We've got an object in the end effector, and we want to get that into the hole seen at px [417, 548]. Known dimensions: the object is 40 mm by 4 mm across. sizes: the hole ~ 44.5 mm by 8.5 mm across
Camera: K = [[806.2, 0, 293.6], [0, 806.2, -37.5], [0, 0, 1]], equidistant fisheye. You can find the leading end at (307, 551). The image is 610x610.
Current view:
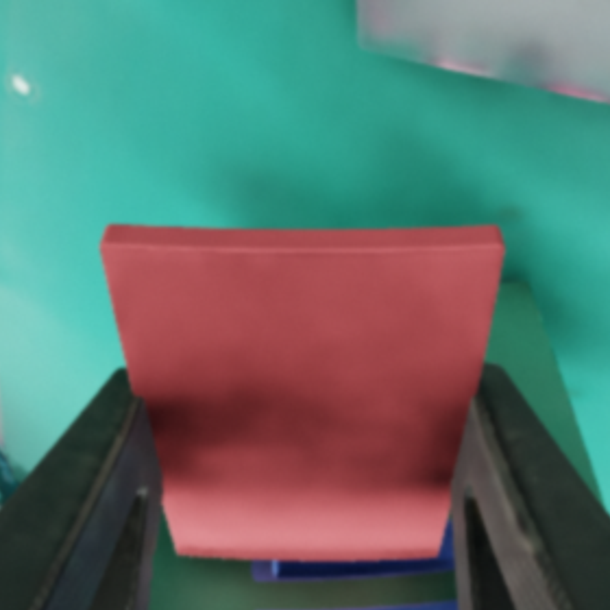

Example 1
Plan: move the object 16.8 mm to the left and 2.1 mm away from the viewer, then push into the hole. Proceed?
No. That move goes the wrong way. Turn the object 2.7 degrees anticlockwise, as seen from its rear end. Shift the object 16.8 mm to the right and 2.1 mm away from the viewer. Then push it straight in.

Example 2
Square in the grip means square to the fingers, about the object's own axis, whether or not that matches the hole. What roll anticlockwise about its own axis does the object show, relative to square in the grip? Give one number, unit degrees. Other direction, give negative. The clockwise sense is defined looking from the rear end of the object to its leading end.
-0.6
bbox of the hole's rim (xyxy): [272, 509, 560, 578]
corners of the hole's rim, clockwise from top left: (272, 533), (549, 509), (560, 552), (272, 578)
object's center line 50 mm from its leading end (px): (302, 357)
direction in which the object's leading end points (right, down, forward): [0.02, 0.93, 0.37]

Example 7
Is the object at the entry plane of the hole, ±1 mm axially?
yes
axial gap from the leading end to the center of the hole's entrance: 0.7 mm
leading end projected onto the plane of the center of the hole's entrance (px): (307, 553)
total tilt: 0.3 degrees
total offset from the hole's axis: 17.0 mm
